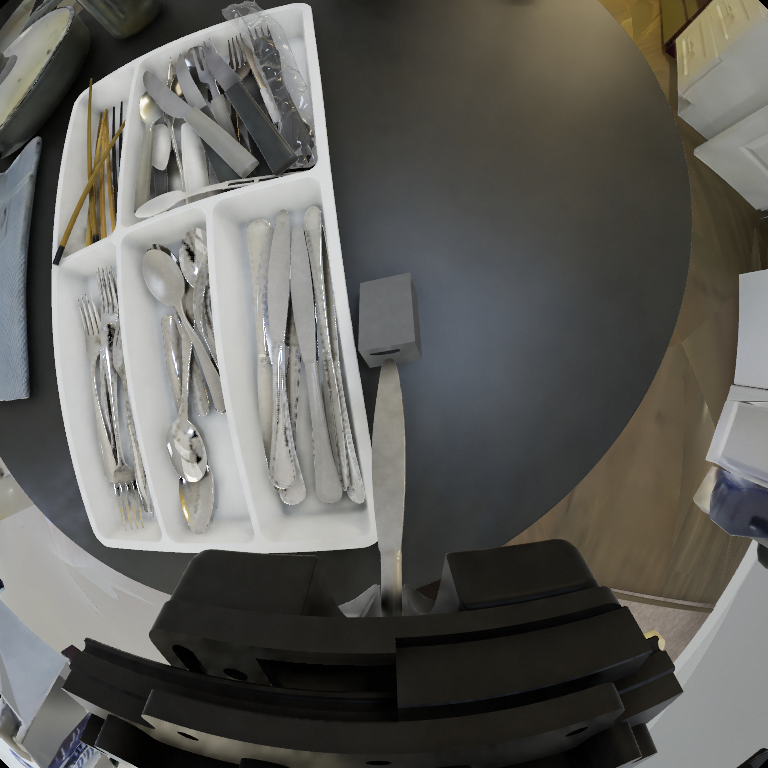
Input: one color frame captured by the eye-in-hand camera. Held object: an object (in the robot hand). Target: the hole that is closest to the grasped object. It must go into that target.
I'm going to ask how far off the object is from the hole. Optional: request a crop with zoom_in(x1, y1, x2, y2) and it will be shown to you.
zoom_in(310, 300, 470, 460)
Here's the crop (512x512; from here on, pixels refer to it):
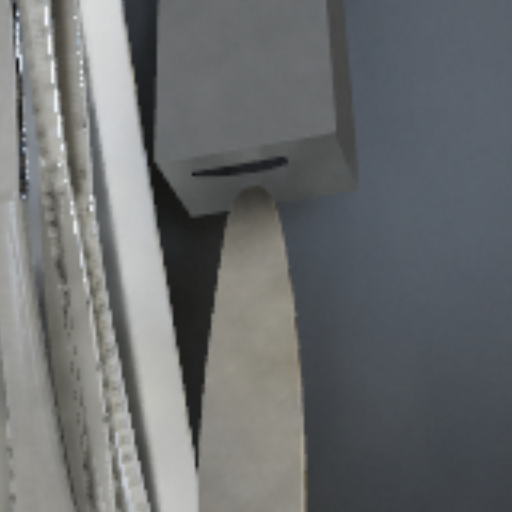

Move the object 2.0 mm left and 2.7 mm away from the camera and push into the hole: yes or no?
No. That move goes the wrong way. Tilt the object's tail end 8.4 degrees away from the camera, pivoting on its leading end. Move the object 2.0 mm left and 2.7 mm toward the camera. Then slide it straight in.

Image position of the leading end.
(251, 187)

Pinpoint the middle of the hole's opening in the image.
(240, 169)

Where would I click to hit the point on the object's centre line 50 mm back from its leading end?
(255, 422)

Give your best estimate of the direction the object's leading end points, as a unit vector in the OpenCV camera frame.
[-0.01, -0.81, 0.58]

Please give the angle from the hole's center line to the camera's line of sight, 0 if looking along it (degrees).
57.8 degrees

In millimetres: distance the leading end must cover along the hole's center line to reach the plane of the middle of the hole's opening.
2.3 mm

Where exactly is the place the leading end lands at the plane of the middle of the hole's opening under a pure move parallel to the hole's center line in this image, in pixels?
(251, 176)

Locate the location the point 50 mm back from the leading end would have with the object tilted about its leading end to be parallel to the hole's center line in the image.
(258, 440)
